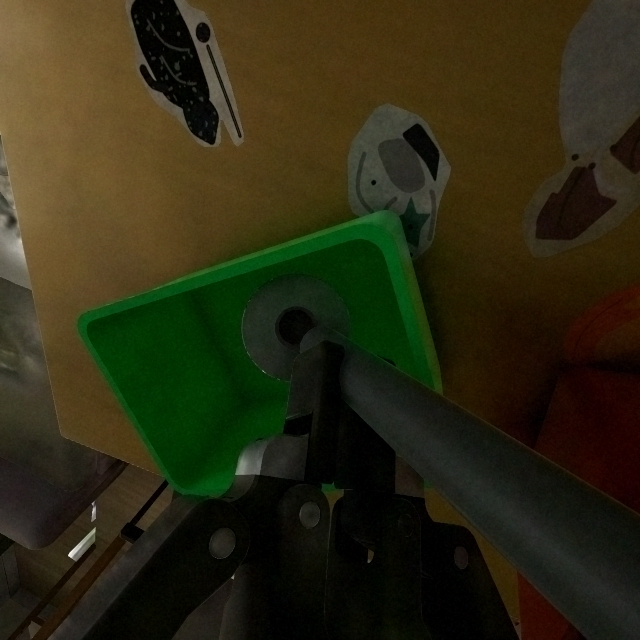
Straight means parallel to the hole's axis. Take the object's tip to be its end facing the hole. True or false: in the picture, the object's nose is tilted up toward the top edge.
True
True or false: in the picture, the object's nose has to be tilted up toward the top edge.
False
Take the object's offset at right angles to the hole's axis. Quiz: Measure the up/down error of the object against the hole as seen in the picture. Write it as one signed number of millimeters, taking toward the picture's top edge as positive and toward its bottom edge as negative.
-6.5 mm
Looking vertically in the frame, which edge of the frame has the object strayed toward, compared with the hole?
The bottom edge
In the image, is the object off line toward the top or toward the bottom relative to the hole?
Toward the bottom
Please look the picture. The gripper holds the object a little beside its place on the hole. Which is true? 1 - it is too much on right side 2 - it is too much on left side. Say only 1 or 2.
1
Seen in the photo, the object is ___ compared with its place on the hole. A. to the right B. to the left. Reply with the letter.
A
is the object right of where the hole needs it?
yes
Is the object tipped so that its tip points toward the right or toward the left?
Its tip points toward the left.
